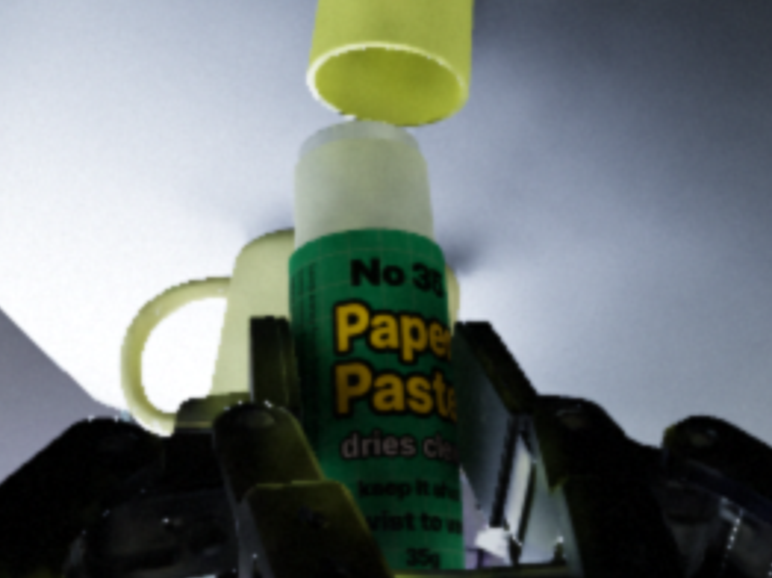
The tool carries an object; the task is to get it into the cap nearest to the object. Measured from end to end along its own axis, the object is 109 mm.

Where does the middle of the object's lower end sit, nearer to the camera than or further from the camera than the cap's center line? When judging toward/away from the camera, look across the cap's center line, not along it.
further

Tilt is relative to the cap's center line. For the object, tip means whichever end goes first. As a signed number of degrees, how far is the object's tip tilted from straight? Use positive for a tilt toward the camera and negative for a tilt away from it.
-5°

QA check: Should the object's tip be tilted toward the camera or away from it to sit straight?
The tip should be tilted 5° toward the camera.

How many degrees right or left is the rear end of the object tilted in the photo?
9° right.

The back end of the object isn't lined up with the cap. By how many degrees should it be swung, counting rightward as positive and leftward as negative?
-9°

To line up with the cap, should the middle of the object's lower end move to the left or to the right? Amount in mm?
4.2 mm right

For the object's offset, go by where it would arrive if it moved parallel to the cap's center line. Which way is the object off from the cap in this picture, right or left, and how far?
Left, 4.2 mm

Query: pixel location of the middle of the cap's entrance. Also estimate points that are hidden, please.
(387, 88)

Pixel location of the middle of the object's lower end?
(359, 152)

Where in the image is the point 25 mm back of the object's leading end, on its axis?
(366, 265)

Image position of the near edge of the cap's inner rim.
(392, 47)

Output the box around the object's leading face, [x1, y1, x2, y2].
[297, 118, 419, 182]

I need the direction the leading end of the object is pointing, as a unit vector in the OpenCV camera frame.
[0.02, -0.92, 0.40]

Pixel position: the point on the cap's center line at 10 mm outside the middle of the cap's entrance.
(383, 135)

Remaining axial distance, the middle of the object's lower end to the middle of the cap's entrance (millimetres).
4.7 mm

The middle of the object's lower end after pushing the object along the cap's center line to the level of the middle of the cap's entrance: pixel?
(361, 131)
